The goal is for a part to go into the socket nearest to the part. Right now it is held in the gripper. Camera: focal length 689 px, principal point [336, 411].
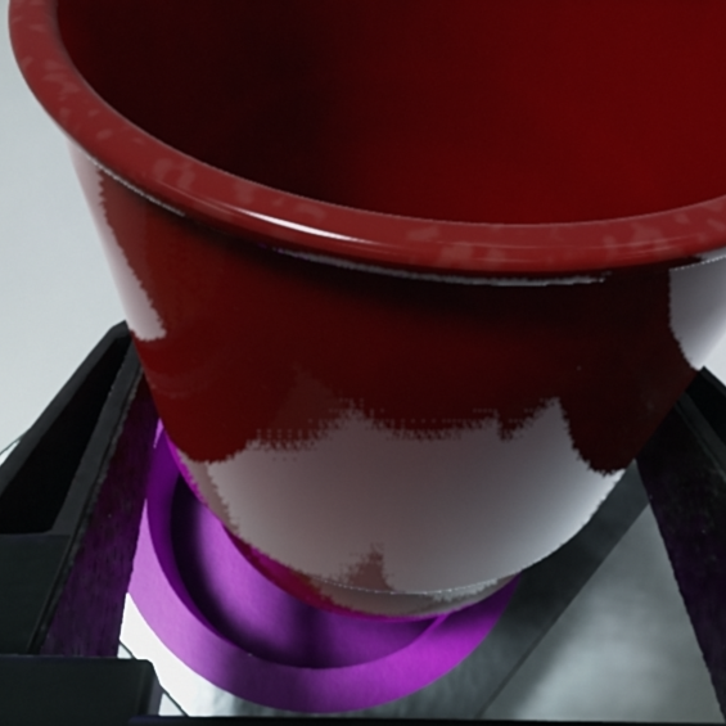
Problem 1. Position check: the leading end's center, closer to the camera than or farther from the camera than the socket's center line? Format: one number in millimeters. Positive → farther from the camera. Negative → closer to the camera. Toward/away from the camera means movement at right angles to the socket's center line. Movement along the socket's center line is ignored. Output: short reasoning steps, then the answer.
Leading end at [381, 453], socket at [321, 483]
Gap along the axis ≈ 17.1 mm
Pushed straight in, it lands at [375, 477]
Its miss has a component of 11.2 px farther from the camera
Scale that way ≈ 4.36 px/mm
Offset = 11.2 / 4.36 = 2.6 mm
Final answer: +2.6

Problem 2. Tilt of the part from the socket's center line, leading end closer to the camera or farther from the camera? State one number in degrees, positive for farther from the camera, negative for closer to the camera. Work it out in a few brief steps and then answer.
Leading end at [381, 453]
50 mm back along its center line: [408, 264]
If it were straight, that would be at [409, 334]
The difference has a component of 75.1 px farther from the camera
At about 6.37 px/mm, that's 75.1 / 6.37 = 11.8 mm
Its back end leans asin(11.8 / 50) = 14° that way, so its leading end points closer to the camera
Final answer: -14

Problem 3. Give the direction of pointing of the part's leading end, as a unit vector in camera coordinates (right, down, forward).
[-0.02, 0.58, 0.81]

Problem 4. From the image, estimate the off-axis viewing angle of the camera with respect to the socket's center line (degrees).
16°

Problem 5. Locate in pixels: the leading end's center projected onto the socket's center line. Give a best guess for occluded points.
[321, 459]

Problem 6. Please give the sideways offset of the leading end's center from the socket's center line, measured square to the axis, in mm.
12.1 mm
